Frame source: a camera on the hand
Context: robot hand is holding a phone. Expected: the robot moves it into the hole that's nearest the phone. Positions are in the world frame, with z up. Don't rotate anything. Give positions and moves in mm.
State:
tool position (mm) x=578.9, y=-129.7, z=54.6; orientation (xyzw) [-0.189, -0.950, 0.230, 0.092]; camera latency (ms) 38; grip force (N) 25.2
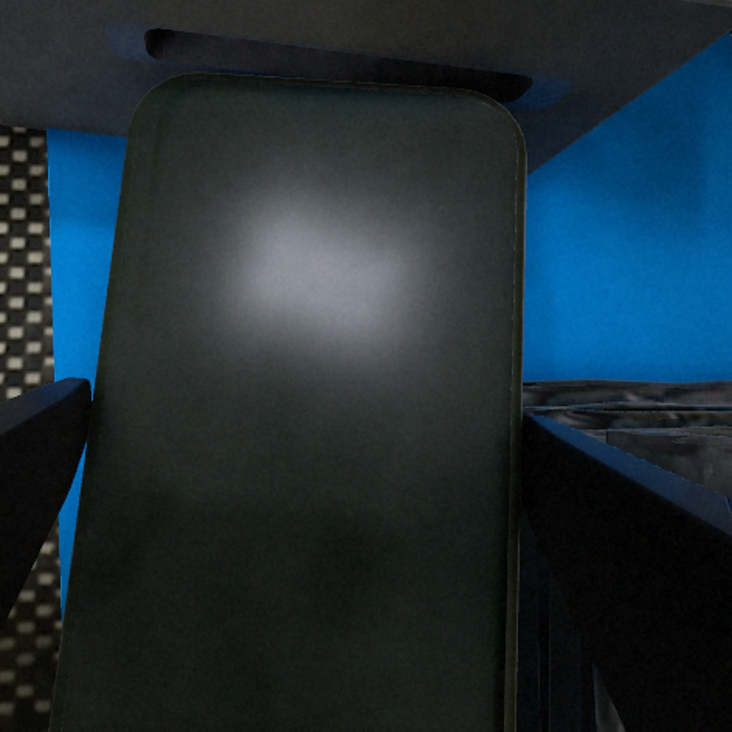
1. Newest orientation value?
[-0.189, -0.950, 0.230, 0.092]

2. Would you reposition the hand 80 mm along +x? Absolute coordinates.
x=658.9, y=-129.7, z=54.6
